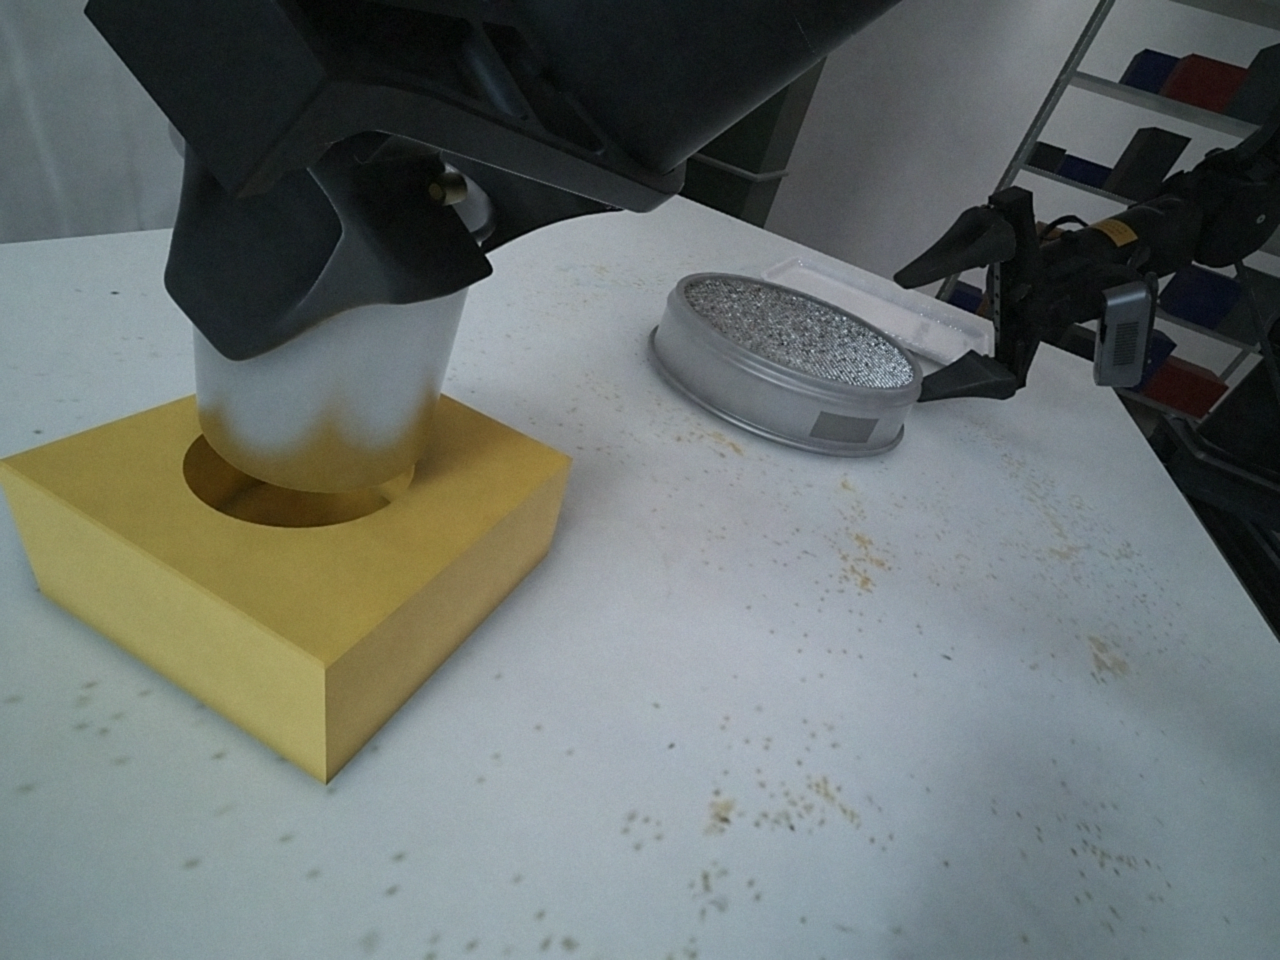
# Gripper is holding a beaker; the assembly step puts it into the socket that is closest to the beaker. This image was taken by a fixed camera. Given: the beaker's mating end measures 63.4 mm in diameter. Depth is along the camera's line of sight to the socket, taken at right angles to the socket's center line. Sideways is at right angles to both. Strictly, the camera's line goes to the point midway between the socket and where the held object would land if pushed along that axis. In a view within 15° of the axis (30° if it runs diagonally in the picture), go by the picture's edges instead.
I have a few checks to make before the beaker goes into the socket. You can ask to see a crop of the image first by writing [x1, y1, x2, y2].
[100, 230, 510, 640]
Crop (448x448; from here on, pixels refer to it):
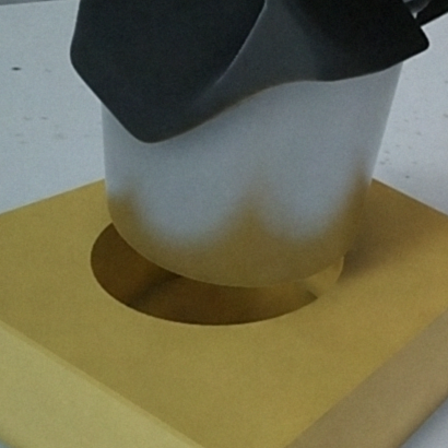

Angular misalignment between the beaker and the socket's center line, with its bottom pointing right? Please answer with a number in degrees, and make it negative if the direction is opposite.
-5

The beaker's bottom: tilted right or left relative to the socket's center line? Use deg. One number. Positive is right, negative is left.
-5

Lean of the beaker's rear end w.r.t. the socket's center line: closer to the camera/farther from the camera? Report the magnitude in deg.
closer, 6°

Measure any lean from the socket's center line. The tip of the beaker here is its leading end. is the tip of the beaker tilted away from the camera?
yes
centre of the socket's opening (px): (226, 251)
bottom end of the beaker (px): (241, 215)
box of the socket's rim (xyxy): [90, 192, 342, 325]
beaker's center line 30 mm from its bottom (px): (251, 125)
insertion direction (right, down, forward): [-0.27, 0.79, 0.55]
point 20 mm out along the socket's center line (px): (224, 192)
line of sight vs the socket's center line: 54°
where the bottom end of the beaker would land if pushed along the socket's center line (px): (241, 249)
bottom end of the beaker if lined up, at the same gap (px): (225, 216)
